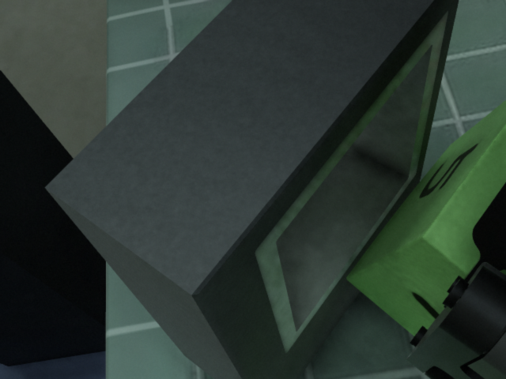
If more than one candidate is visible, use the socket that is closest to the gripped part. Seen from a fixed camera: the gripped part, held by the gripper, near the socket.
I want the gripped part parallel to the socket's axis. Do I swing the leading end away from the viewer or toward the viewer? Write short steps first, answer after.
If it were straight, the gripped part would be seen about 81° from end-on
It's seen about 96° from end-on
Its tail end leans 96 - 81 = 15° away from the viewer, so its leading end points toward the viewer
=> Away

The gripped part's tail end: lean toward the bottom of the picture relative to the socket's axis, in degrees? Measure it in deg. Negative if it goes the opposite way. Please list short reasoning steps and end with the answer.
Leading end at [437, 177]
10 mm back along its center line: [462, 197]
If it were straight, that would be at [466, 192]
The difference has a component of 5.9 px toward the bottom of the picture
At about 3.16 px/mm, that's 5.9 / 3.16 = 1.9 mm
Its tail end leans asin(1.9 / 10) = 11° that way, so its leading end points toward the top of the picture
=> +11

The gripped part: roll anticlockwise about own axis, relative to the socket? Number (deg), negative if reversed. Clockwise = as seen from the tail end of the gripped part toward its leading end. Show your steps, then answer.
Across its leading end, its midline runs from [374, 259] to [494, 104]
Matched to the socket, that would run from [375, 259] to [493, 105]
So it's rolled about 1° anticlockwise
=> +1

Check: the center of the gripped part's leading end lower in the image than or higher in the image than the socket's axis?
Higher

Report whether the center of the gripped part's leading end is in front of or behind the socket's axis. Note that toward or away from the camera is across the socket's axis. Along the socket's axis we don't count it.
Behind

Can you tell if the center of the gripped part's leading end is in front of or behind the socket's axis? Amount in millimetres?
Behind, 16.8 mm

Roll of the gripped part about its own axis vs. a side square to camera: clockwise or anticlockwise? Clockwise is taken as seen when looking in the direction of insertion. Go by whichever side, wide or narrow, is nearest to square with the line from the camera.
Clockwise
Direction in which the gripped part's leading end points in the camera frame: [-0.76, -0.64, 0.10]
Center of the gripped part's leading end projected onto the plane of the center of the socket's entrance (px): [397, 157]
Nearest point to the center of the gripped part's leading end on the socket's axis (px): [399, 226]
